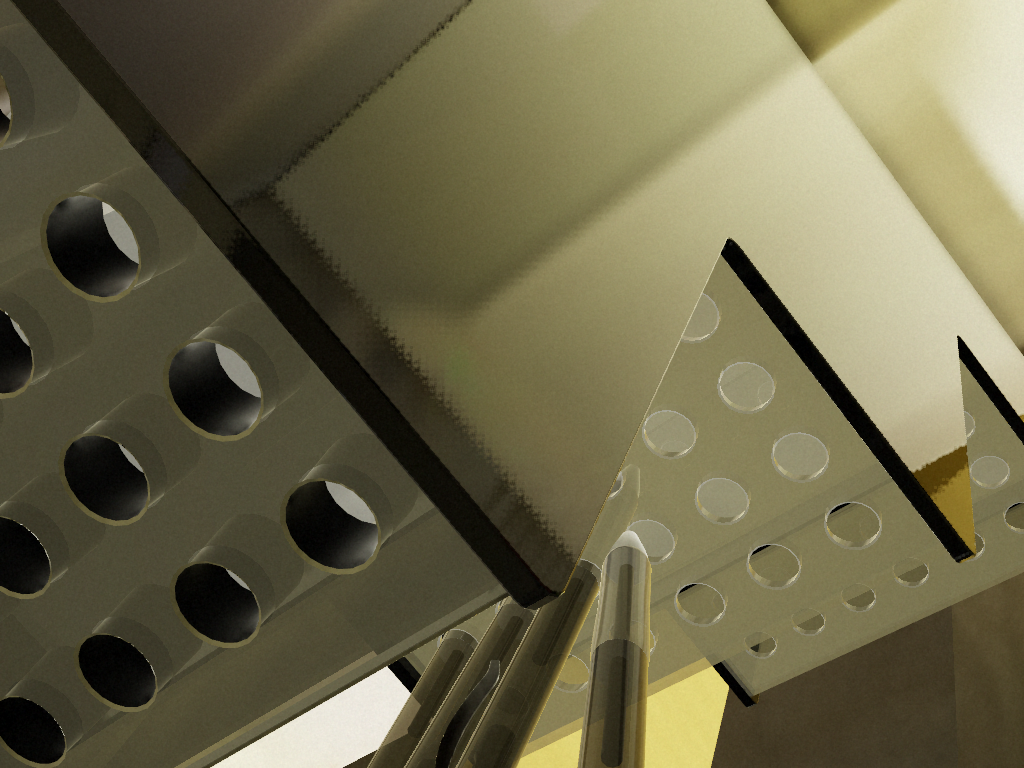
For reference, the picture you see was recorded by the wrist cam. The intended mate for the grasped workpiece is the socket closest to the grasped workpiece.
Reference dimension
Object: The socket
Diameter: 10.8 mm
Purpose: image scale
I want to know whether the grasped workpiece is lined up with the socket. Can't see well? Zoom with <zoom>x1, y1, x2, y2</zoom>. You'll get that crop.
<zoom>590, 490, 730, 630</zoom>
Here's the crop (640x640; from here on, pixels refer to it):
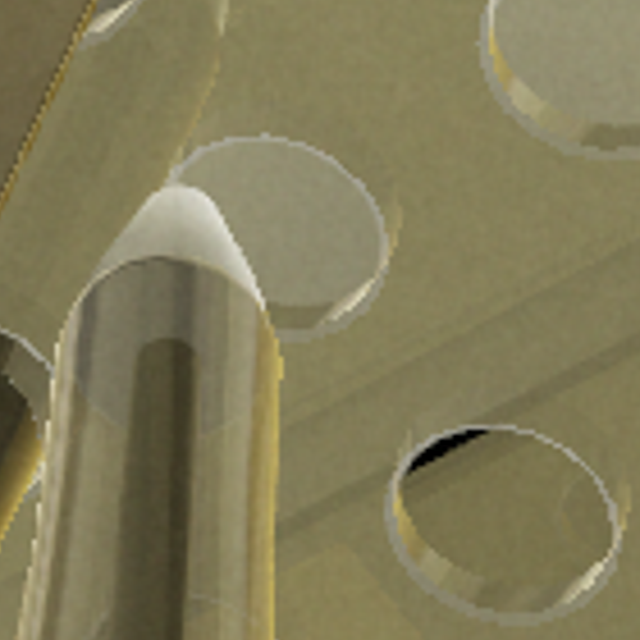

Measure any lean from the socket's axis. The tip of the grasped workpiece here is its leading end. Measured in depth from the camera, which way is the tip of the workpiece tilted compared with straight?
Away from the camera

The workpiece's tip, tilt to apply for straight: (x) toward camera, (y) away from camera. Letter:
x

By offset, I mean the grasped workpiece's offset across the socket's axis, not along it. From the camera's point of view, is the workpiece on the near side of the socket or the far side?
The near side.

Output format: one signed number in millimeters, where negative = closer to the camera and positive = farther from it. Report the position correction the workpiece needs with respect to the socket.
1

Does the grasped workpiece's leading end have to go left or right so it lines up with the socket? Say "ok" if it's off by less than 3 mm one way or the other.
Right

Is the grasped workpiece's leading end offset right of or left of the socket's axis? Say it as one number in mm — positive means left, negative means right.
5

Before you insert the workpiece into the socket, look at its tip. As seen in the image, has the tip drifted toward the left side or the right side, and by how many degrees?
The left side, 7.9 degrees
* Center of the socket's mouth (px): [270, 238]
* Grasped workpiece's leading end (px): [180, 211]
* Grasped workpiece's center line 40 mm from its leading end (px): [148, 611]
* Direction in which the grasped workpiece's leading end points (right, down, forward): [0.13, -0.31, 0.94]
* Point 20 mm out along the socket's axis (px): [185, 453]
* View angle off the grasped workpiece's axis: 25.1 deg
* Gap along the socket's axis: 2 mm
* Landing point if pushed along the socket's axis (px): [190, 188]
